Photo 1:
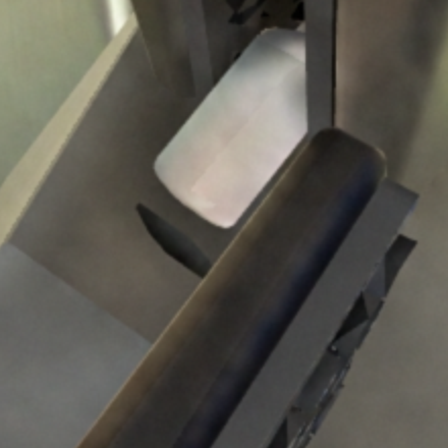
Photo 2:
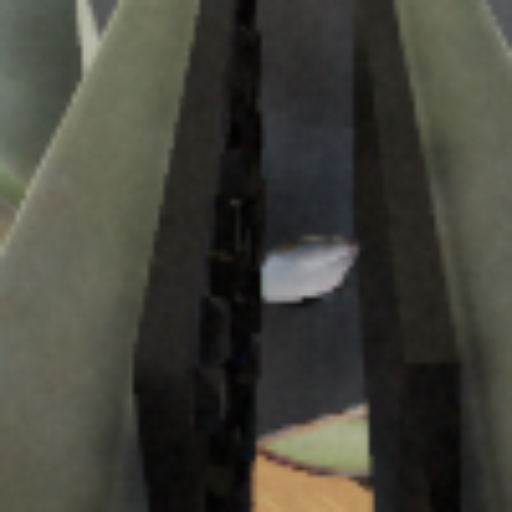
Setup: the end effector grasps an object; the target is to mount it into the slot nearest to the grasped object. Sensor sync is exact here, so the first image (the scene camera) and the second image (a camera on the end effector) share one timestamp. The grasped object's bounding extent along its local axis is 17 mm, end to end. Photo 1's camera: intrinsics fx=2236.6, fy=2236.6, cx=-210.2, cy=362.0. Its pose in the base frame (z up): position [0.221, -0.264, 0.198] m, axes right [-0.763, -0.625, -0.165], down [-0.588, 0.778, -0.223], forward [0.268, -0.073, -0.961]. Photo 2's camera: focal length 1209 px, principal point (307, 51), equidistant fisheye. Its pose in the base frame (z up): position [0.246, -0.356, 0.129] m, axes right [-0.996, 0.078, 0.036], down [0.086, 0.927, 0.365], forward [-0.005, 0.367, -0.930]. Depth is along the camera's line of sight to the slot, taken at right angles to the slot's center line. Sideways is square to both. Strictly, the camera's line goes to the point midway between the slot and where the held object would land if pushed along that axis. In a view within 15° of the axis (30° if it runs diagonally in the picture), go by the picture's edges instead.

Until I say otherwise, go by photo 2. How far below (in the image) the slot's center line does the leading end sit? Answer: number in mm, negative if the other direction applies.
1
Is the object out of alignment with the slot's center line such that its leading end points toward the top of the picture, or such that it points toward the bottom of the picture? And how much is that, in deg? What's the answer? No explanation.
down, 0.1 degrees
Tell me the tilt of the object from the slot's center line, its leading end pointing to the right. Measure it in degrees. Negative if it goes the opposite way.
1.0
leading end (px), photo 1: (185, 202)
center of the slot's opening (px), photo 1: (178, 245)
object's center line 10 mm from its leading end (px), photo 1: (264, 107)
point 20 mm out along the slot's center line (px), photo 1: (343, 57)
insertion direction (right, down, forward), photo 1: [-0.42, 0.58, 0.69]
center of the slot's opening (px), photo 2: (302, 287)
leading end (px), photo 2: (290, 290)
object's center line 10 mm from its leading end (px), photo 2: (305, 266)
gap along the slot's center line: 4 mm
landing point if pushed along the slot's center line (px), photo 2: (285, 298)
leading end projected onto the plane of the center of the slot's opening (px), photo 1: (157, 235)
